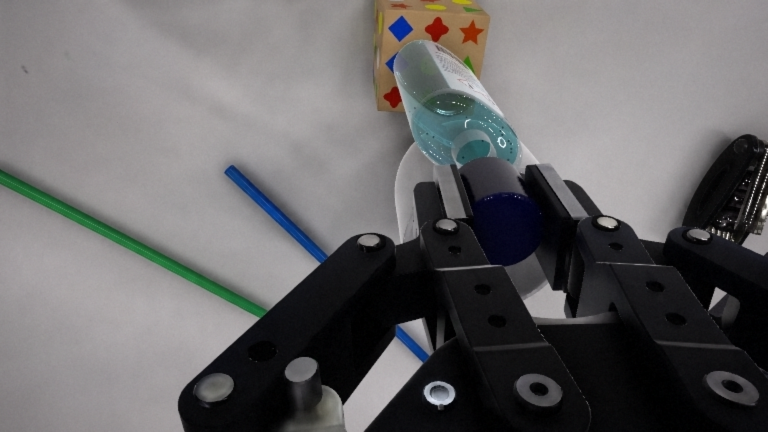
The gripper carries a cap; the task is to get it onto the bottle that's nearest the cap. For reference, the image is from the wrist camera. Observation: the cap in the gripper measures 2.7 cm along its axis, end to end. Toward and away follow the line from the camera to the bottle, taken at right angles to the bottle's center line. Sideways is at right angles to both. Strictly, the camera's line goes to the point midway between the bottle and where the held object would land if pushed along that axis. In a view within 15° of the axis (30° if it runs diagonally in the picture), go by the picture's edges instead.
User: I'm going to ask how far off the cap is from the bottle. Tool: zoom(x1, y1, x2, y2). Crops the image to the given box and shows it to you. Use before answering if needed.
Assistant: zoom(340, 60, 560, 280)
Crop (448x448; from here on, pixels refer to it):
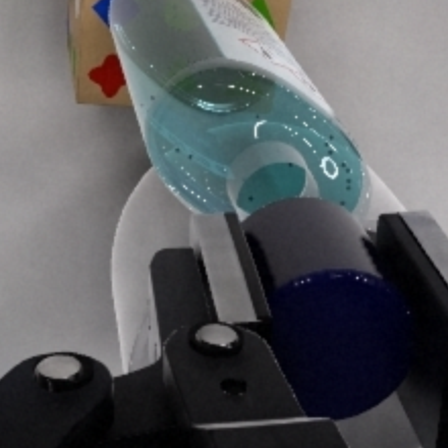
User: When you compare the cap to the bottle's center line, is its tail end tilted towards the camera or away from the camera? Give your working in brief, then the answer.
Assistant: If it were straight, the cap would be seen about 32° from end-on
It's seen about 29° from end-on
Its tail end leans 32 - 29 = 3° towards the camera, so its leading end points away from the camera
Final answer: towards
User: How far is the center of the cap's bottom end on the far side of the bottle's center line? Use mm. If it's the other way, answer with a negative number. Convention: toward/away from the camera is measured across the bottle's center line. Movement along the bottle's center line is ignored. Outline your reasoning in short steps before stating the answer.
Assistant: Leading end at x=294, y=265, bottle at x=267, y=179
Gap along the axis ≈ 37.3 mm
Pushed straight on, it lands at x=247, y=170
Its miss has a component of 17.0 px towards the camera
Scale that way ≈ 4.75 px/mm
Offset = 17.0 / 4.75 = 3.6 mm
Final answer: -3.6
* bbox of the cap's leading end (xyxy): [219, 195, 370, 331]
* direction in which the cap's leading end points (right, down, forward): [-0.02, -0.49, 0.87]
